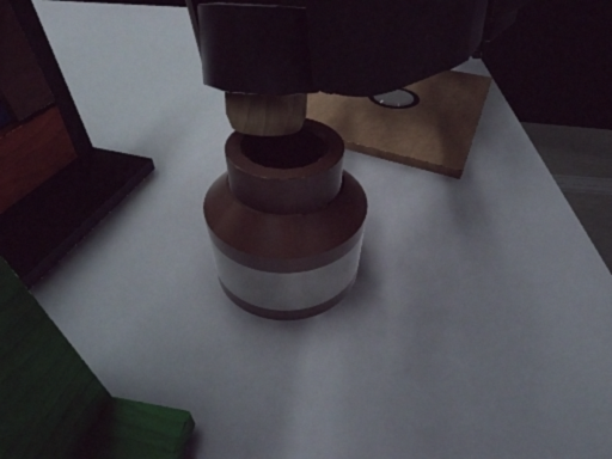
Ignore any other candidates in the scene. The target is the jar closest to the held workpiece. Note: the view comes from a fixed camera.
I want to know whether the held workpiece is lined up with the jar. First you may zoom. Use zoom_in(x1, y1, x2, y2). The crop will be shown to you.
zoom_in(140, 0, 430, 290)
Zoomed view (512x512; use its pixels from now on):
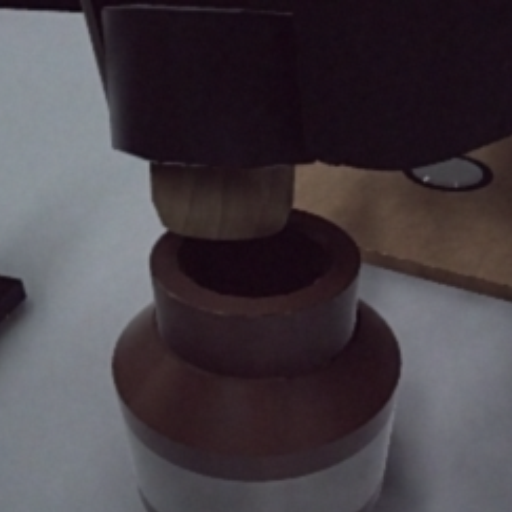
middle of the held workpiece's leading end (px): [223, 225]
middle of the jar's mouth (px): [255, 253]
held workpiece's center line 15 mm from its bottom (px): [223, 123]
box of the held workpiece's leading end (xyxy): [159, 211, 286, 241]
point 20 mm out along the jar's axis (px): [252, 127]
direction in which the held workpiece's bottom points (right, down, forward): [-0.05, 0.88, 0.47]
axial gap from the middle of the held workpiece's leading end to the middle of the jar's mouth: 4.1 mm
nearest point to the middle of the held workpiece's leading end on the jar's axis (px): [255, 230]
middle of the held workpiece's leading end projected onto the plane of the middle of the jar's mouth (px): [224, 248]

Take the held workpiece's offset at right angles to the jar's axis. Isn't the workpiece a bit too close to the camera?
No

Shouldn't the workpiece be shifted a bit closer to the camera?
Yes

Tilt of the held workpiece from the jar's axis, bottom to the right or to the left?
left

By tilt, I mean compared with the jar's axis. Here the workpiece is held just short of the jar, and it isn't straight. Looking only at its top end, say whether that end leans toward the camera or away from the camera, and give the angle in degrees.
Away from the camera, 15°

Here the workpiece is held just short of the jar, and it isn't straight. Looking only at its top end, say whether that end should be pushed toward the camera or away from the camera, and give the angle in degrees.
Toward the camera, 15°
